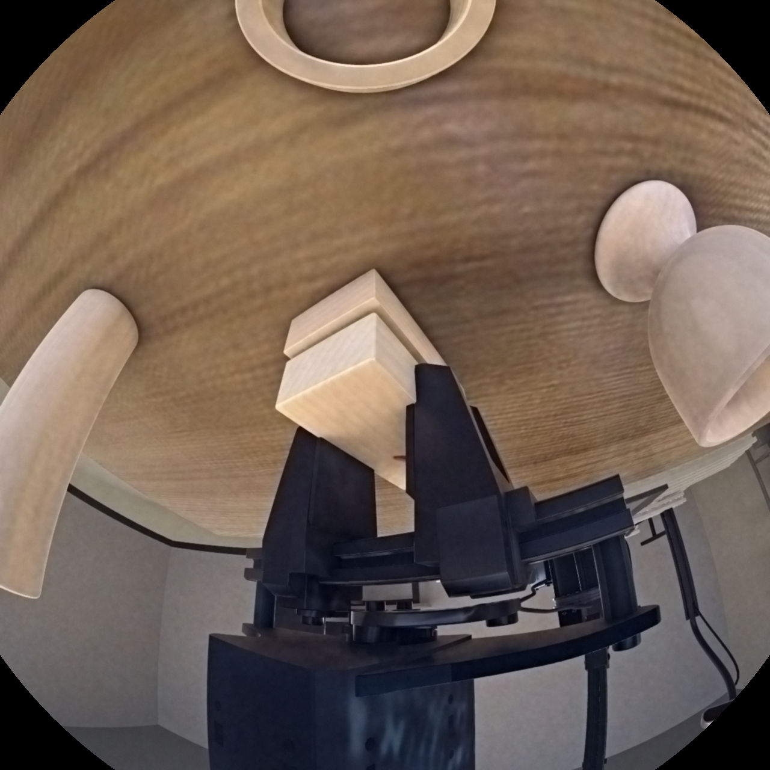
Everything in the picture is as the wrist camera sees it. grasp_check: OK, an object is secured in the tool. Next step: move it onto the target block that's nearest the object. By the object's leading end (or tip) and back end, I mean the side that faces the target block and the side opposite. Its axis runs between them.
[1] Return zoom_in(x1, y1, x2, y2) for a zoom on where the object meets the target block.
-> zoom_in(250, 210, 550, 510)
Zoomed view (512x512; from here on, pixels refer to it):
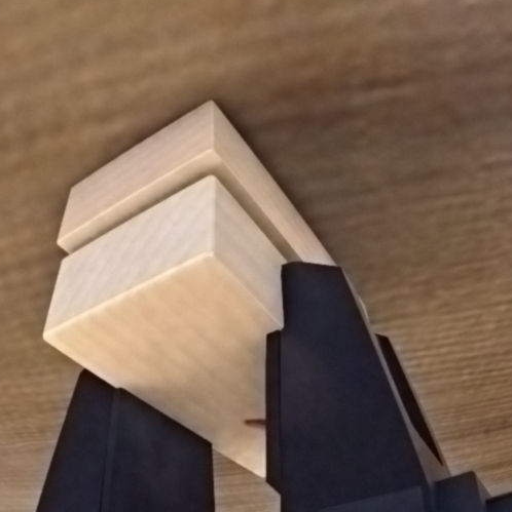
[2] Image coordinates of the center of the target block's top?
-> (239, 309)
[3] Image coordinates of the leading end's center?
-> (242, 324)
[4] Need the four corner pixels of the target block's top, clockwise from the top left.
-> (53, 245), (213, 148), (380, 357), (254, 404)
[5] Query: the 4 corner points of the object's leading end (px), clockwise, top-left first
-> (60, 258), (212, 170), (381, 373), (259, 414)
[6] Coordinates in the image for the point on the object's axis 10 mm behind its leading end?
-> (243, 372)
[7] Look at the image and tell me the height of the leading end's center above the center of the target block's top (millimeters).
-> 1.9
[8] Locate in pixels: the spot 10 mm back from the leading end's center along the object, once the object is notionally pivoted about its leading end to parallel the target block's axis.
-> (245, 372)
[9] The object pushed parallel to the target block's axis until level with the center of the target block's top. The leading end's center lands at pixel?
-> (241, 315)
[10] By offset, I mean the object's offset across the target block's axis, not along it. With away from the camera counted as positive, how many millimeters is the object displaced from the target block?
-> 1.9 mm
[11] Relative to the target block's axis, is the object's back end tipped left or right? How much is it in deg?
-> 1.4° left
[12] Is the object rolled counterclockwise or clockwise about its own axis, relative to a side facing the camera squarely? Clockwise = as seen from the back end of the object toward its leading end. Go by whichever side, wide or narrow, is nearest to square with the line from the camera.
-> Counterclockwise
